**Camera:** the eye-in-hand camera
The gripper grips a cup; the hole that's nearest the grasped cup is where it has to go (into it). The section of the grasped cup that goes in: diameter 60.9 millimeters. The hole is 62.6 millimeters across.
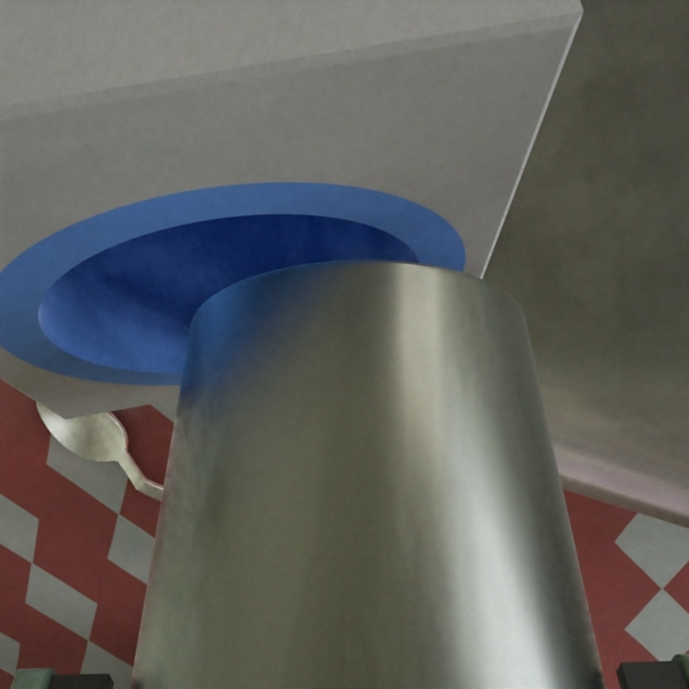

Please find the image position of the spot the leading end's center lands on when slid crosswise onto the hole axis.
(245, 357)

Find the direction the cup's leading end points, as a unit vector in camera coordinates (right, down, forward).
[-0.02, -0.93, 0.37]

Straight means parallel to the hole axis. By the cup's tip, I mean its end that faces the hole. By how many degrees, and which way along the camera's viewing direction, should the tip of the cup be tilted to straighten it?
2° toward the camera

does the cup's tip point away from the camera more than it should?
yes

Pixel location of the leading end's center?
(357, 335)

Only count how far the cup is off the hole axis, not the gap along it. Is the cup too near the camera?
Yes

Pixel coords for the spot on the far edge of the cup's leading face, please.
(355, 387)

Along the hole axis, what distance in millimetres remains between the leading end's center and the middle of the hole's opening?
8.6 mm

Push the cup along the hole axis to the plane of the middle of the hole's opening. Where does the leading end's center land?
(347, 288)

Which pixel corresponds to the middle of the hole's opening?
(238, 309)

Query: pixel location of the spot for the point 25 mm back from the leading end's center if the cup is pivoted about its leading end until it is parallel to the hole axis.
(387, 485)

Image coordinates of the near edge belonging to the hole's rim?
(205, 220)

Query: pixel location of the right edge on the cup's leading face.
(521, 332)

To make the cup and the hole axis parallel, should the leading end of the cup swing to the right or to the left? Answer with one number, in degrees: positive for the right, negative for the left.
-10
